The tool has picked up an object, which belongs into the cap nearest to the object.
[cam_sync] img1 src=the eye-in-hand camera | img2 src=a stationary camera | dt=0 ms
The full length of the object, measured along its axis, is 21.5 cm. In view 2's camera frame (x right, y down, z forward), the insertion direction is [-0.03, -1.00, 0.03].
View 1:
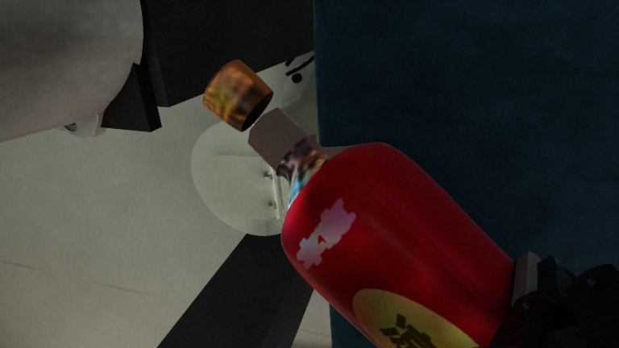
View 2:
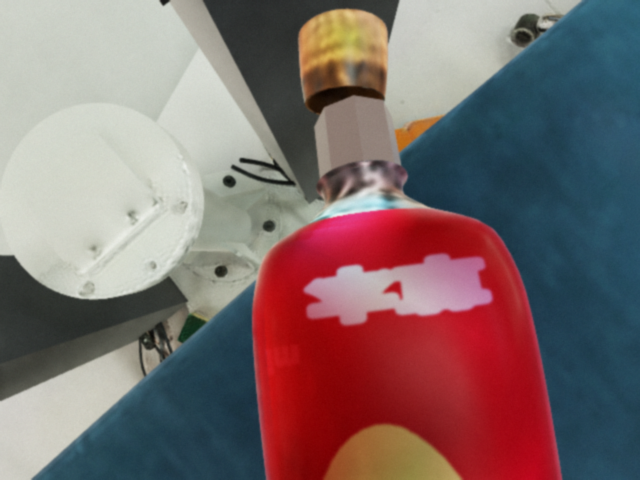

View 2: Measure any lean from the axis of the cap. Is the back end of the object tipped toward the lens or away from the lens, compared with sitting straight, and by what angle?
Toward the lens, 16.7°
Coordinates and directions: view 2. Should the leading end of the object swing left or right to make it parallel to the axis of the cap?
Right
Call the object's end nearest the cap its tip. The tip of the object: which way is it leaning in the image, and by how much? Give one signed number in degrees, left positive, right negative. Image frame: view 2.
5.0°
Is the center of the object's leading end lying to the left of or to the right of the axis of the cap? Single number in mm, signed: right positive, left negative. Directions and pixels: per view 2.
3
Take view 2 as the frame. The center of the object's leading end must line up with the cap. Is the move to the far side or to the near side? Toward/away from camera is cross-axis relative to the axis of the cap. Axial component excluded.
Far side
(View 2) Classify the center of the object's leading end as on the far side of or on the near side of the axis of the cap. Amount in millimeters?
Near side, 10 mm
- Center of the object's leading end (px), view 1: (266,126)
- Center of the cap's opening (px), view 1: (257,112)
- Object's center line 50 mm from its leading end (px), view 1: (337,195)
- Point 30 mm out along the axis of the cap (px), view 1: (300,147)
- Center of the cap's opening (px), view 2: (344,102)
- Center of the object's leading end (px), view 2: (353,121)
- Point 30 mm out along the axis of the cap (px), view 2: (347,188)
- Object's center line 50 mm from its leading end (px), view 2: (374,272)
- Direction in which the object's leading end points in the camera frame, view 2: [-0.09, -0.94, 0.33]
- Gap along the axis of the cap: 10 mm
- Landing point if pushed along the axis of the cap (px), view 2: (352,90)
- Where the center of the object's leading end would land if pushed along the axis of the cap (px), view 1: (250,114)
